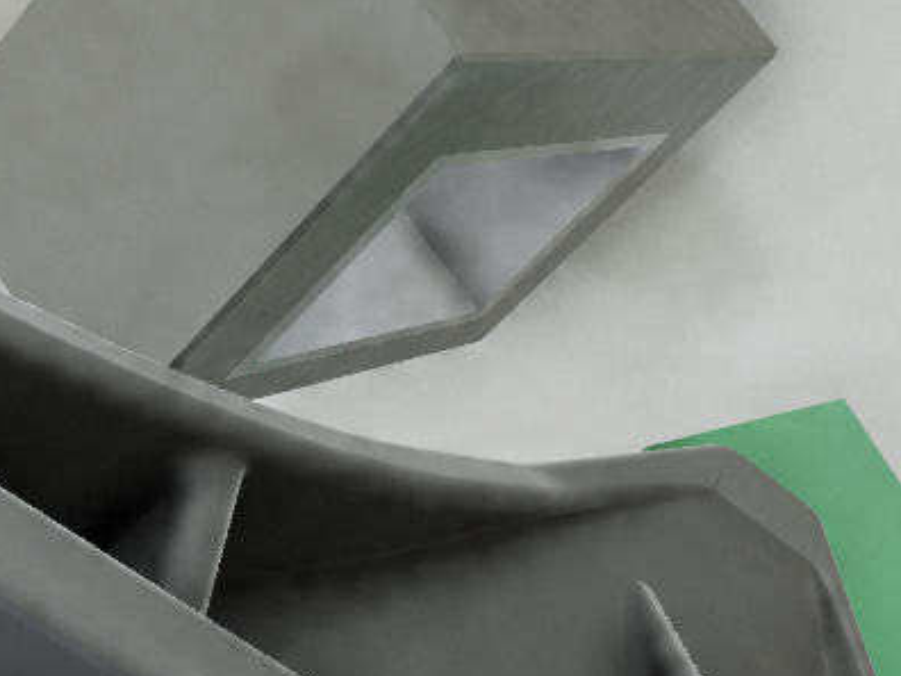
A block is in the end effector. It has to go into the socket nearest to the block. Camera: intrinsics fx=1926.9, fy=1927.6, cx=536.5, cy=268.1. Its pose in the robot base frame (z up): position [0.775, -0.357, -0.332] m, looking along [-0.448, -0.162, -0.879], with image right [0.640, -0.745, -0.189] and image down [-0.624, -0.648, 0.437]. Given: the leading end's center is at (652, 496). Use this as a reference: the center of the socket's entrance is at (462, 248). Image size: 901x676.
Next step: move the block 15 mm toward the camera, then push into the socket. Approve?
Not yet. That move goes the wrong way. Tilt the block's back end 5 degrees right and 2 degrees away from the camera, pivoting on its leading end. Shift the block 15 mm away from the camera. Then push it straight in.

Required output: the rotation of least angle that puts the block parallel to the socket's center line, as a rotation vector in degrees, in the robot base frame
[5, 1, 3]

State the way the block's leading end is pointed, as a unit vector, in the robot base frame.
[0.06, 0.86, -0.51]

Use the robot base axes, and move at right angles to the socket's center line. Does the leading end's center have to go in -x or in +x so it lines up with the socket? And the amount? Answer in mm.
-x, 8 mm

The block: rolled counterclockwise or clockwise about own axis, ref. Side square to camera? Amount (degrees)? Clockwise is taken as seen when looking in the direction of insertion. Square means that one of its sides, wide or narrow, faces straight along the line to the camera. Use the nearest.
counterclockwise, 30 degrees

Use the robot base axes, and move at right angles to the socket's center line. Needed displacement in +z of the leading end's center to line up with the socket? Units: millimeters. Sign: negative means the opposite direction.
-12
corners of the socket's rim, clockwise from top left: (442, 167), (648, 145), (478, 311), (254, 363)
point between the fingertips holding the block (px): (634, 577)
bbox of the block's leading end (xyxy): [438, 397, 844, 607]
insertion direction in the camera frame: [-0.58, -0.77, 0.24]
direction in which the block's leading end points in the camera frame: [-0.51, -0.81, 0.29]
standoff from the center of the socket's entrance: 34 mm
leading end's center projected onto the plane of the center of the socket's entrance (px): (439, 210)
